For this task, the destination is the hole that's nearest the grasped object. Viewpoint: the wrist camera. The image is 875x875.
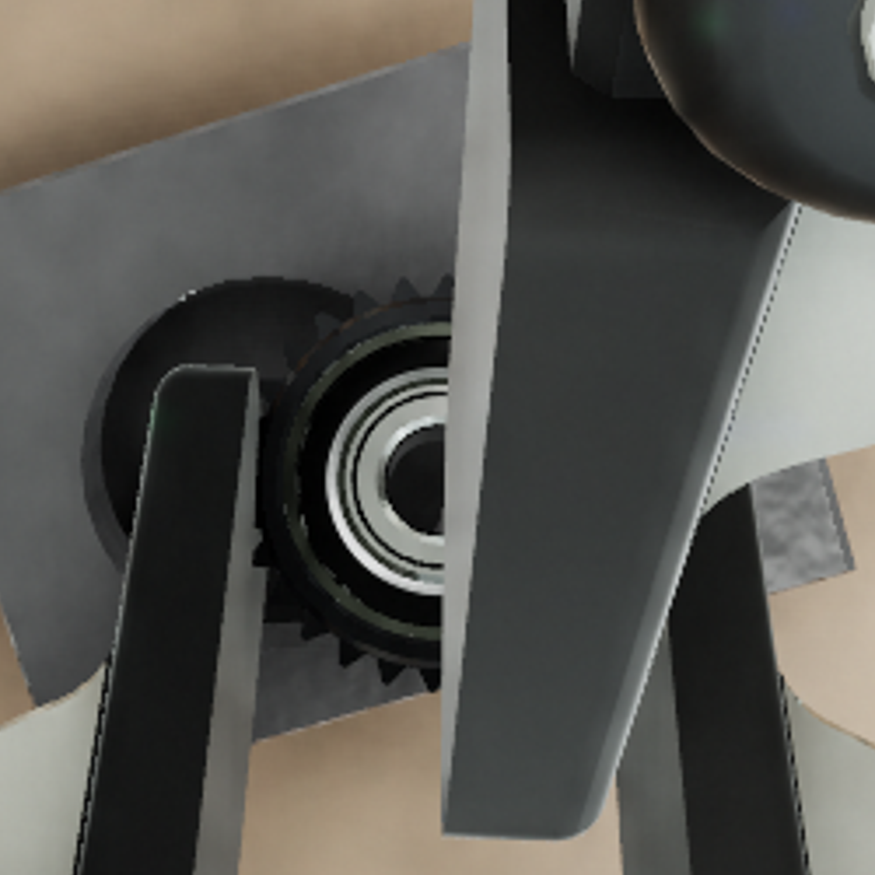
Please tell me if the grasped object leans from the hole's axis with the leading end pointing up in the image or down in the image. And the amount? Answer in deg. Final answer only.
14° down
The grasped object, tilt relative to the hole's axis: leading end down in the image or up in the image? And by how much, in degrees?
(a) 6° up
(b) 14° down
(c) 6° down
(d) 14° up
b
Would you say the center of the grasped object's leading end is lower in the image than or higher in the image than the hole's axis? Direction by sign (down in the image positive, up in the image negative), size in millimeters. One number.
1
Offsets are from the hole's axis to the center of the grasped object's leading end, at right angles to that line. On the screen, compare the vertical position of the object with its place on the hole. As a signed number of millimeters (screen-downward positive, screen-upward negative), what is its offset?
+1 mm
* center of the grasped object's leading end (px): [436, 489]
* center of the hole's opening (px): [268, 466]
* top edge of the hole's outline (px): [267, 276]
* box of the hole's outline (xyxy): [82, 279, 455, 647]
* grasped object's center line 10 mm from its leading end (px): [439, 481]
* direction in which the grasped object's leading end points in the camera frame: [0.03, 0.12, 0.99]
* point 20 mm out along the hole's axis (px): [240, 518]
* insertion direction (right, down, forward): [0.03, -0.13, 0.99]
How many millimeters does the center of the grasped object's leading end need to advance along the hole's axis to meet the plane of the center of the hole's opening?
Unclear from nearly end-on: probably 0 to 7 mm. A side view would help.
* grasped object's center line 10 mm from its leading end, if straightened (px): [439, 516]
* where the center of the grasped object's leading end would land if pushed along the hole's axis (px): [435, 478]
